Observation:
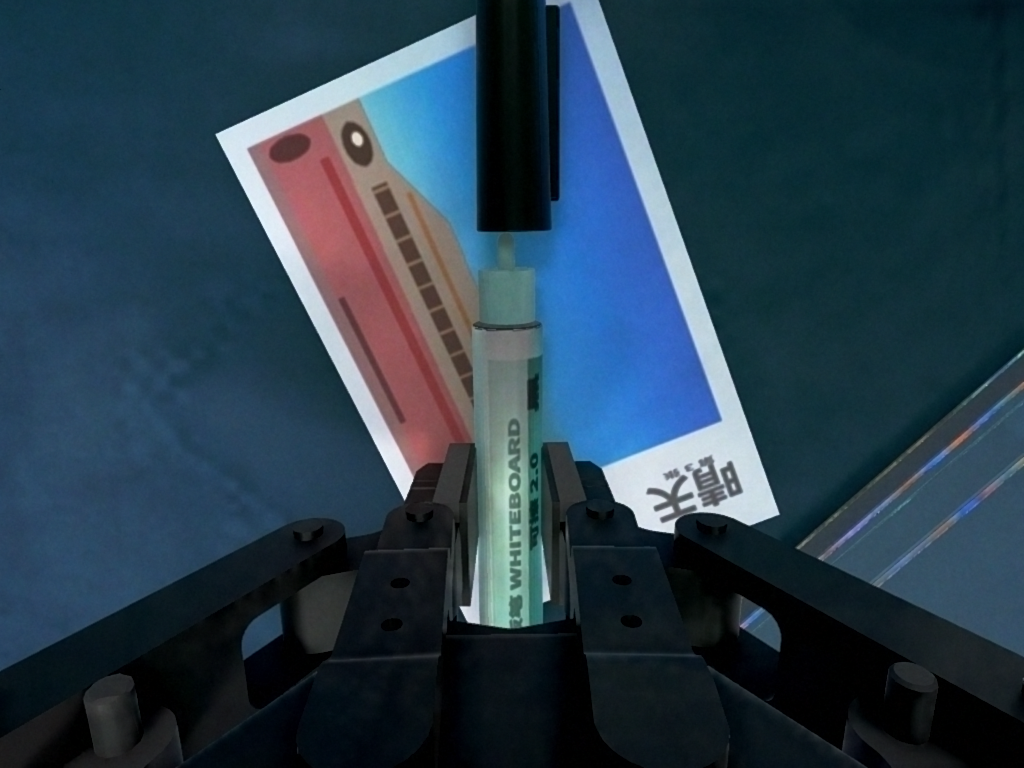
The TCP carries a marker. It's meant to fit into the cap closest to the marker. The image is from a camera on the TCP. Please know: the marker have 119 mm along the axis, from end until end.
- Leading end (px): [506, 232]
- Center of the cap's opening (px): [514, 230]
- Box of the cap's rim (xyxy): [482, 229, 546, 231]
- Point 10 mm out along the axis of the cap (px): [515, 277]
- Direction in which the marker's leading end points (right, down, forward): [-0.01, -0.97, -0.25]
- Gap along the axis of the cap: 0 mm
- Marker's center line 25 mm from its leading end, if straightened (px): [508, 345]
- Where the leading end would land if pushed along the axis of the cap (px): [506, 230]
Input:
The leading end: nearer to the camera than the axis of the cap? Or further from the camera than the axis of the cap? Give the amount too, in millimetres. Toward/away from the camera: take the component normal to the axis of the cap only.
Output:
Can't tell exactly from this view: probably between 10 mm nearer and 18 mm further. I'd look again from closer, or from another side.
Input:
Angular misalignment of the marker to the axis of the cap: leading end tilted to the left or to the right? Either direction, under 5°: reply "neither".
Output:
neither
